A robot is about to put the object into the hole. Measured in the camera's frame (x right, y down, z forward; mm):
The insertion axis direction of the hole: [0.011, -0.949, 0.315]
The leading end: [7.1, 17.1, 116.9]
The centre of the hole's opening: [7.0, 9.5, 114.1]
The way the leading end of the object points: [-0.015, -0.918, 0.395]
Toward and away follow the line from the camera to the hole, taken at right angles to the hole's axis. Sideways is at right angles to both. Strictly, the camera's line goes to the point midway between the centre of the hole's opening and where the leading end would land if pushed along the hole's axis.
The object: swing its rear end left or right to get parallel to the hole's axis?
left
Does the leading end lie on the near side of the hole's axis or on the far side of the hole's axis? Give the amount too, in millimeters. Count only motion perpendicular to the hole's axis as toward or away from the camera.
far side, 5 mm
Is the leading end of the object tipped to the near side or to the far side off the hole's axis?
far side
